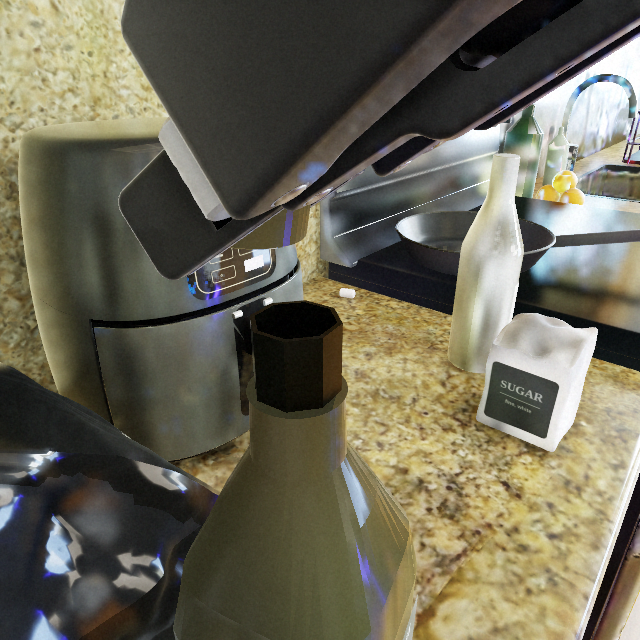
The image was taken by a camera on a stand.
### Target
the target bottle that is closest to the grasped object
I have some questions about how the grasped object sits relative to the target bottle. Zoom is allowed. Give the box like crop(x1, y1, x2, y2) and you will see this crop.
crop(30, 40, 370, 380)
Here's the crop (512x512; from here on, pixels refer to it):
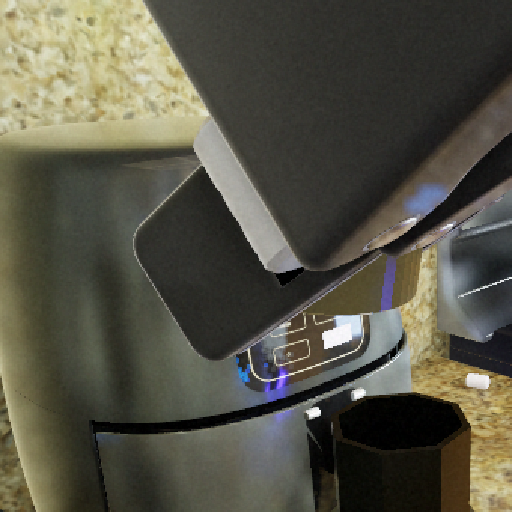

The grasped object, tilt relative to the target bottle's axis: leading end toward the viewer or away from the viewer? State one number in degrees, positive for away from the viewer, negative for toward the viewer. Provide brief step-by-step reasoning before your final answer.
Leading end at (316, 279)
10 mm back along its center line: (321, 216)
If it were straight, that would be at (311, 214)
The difference has a component of 0.7 px toward the viewer
At about 1.31 px/mm, that's 0.7 / 1.31 = 0.5 mm
Its tail end leans asin(0.5 / 10) = 3° that way, so its leading end points away from the viewer
=> 3

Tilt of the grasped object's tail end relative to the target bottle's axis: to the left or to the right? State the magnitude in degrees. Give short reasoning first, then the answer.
Leading end at (316, 279)
10 mm back along its center line: (321, 216)
If it were straight, that would be at (311, 214)
The difference has a component of 9.4 px to the right
At about 6.63 px/mm, that's 9.4 / 6.63 = 1.4 mm
Its tail end leans asin(1.4 / 10) = 8° that way, so its leading end points to the left
=> right, 8 deg

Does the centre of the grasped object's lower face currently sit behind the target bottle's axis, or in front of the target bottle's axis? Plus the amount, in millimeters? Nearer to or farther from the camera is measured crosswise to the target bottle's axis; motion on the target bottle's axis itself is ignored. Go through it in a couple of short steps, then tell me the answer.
Leading end at (316, 279), target bottle at (399, 420)
Gap along the axis ≈ 29.2 mm
Pushed straight on, it lands at (328, 441)
Its miss has a component of 17.6 px toward the viewer
Scale that way ≈ 2.5 px/mm
Offset = 17.6 / 2.5 = 7.0 mm
=> in front, 7.0 mm

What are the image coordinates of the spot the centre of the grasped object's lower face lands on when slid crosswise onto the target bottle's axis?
(395, 265)
